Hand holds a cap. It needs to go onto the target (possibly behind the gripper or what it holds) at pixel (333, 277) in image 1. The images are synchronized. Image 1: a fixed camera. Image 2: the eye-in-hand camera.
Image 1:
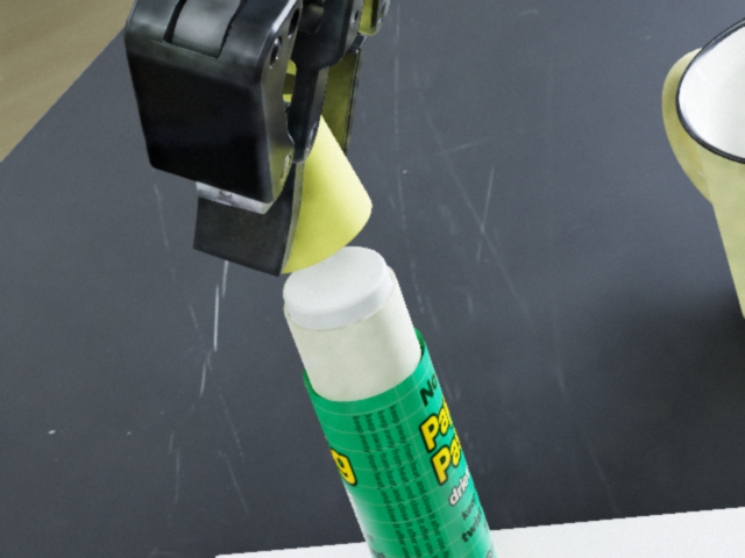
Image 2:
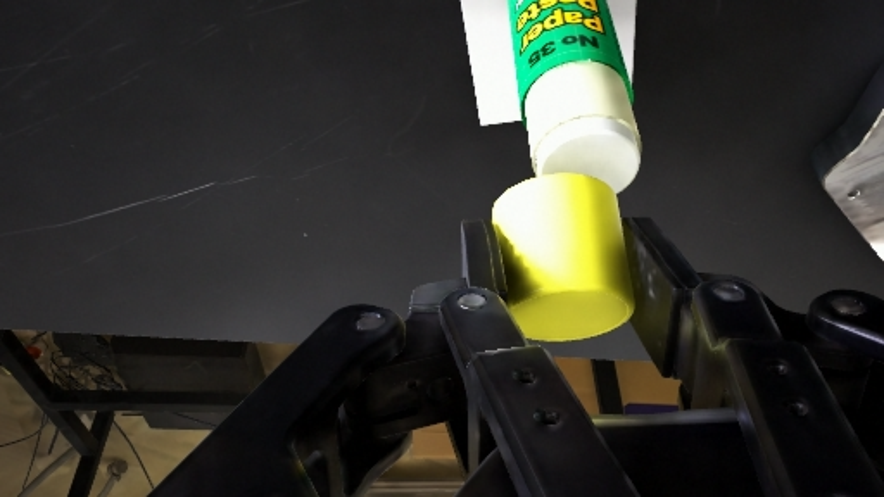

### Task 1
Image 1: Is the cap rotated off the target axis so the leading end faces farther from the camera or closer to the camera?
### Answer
closer
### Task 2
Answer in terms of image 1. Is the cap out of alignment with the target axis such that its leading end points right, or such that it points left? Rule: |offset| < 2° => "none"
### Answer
right
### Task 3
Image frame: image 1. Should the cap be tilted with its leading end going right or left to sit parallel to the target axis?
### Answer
left
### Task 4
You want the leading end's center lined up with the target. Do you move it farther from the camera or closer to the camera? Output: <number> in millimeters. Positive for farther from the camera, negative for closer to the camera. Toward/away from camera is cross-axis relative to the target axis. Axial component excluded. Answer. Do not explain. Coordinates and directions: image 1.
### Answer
-10.6
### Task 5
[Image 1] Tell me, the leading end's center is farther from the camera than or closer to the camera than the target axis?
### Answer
farther
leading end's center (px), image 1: [313, 231]
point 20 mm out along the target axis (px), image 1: [307, 207]
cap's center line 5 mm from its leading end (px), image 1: [303, 214]
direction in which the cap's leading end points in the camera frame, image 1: [0.44, 0.76, 0.48]
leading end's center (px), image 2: [554, 209]
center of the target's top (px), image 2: [589, 170]
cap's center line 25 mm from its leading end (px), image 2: [565, 301]
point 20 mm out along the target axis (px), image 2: [601, 231]
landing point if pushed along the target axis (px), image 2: [551, 188]
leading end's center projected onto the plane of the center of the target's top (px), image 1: [322, 255]
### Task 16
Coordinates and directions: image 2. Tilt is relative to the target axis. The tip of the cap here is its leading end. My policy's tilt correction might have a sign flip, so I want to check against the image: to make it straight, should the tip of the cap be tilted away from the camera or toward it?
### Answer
The tip should be tilted away from the camera.
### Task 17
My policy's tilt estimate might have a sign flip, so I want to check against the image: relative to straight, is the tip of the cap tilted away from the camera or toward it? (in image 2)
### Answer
The tip is tilted toward the camera.
